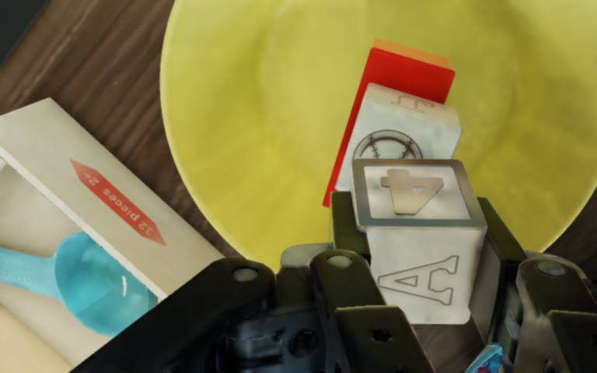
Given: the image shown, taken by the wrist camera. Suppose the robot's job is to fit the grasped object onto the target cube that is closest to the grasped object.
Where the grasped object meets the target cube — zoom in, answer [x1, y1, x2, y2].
[260, 90, 530, 360]
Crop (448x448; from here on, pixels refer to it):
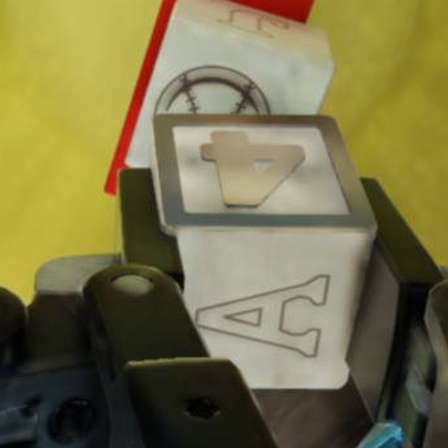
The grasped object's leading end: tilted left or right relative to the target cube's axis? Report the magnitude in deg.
left, 9°
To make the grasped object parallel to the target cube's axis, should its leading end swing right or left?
right
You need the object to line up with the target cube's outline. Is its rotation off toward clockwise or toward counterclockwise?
It's off toward counterclockwise.
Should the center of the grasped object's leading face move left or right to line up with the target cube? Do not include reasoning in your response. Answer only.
left
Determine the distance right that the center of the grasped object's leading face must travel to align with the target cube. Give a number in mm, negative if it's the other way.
-2
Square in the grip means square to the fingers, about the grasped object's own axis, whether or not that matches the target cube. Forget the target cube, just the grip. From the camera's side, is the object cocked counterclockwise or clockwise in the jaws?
counterclockwise
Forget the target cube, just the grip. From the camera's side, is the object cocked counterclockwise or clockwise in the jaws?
counterclockwise
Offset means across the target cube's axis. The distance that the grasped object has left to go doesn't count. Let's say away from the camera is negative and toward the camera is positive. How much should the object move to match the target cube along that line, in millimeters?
+7 mm
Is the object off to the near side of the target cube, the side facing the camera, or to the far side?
far
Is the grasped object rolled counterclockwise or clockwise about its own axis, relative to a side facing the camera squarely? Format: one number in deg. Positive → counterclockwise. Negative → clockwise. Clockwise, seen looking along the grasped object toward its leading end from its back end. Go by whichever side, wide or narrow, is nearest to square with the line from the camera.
-16
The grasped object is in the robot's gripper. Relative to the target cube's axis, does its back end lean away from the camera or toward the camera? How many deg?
away, 13°
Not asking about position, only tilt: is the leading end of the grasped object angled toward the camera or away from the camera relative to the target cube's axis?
toward
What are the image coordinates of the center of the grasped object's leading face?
[234, 191]
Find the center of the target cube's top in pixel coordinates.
[226, 118]
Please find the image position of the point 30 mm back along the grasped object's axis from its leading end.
[262, 309]
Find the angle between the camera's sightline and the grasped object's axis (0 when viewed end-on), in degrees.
35°
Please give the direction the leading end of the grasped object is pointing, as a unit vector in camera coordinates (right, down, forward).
[0.01, -0.53, 0.85]
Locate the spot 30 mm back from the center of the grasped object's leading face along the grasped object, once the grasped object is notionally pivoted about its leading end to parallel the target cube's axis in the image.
[230, 267]
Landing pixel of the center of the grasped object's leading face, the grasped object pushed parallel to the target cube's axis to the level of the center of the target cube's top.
[236, 159]
